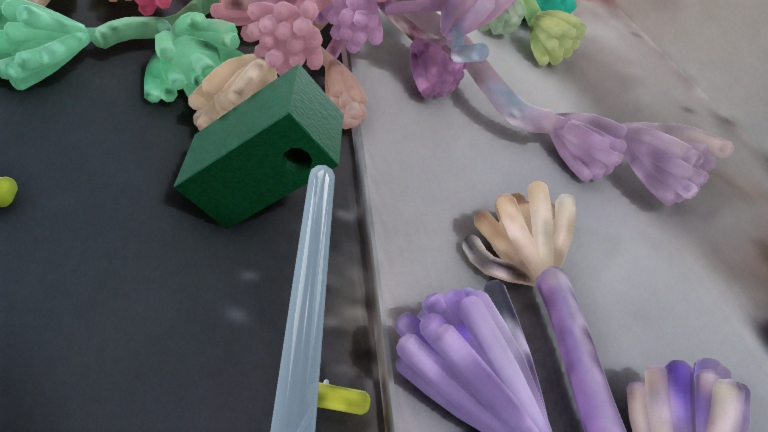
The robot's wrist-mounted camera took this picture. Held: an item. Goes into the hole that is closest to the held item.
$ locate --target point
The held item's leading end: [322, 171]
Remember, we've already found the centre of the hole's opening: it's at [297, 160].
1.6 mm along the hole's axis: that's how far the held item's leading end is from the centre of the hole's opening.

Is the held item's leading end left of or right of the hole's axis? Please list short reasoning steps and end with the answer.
Leading end at [322, 171], hole at [297, 160]
Gap along the axis ≈ 1.6 mm
Pushed straight in, it lands at [322, 168]
Its miss has a component of 26.6 px right
Scale that way ≈ 3.7 px/mm
Offset = 26.6 / 3.7 = 7.2 mm
Answer: Right
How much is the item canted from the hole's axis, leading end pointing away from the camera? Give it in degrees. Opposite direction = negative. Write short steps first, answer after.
If it were straight, the item would be seen about 39° from end-on
It's seen about 30° from end-on
Its back end leans 39 - 30 = 9° toward the camera, so its leading end points away from the camera
Answer: 9
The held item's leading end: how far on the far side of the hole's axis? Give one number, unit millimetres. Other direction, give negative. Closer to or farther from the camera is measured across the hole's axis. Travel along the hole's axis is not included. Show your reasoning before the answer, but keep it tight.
Leading end at [322, 171], hole at [297, 160]
Gap along the axis ≈ 1.6 mm
Pushed straight in, it lands at [322, 168]
Its miss has a component of 3.9 px away from the camera
Scale that way ≈ 2.88 px/mm
Offset = 3.9 / 2.88 = 1.4 mm
Answer: 1.4
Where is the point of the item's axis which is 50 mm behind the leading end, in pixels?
[308, 296]
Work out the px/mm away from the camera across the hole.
2.9
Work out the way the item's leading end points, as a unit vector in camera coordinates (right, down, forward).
[-0.03, -0.56, 0.83]
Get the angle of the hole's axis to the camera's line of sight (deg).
38°
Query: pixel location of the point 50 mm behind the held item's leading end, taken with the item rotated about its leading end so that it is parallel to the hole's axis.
[304, 322]
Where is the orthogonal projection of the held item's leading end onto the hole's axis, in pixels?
[296, 163]
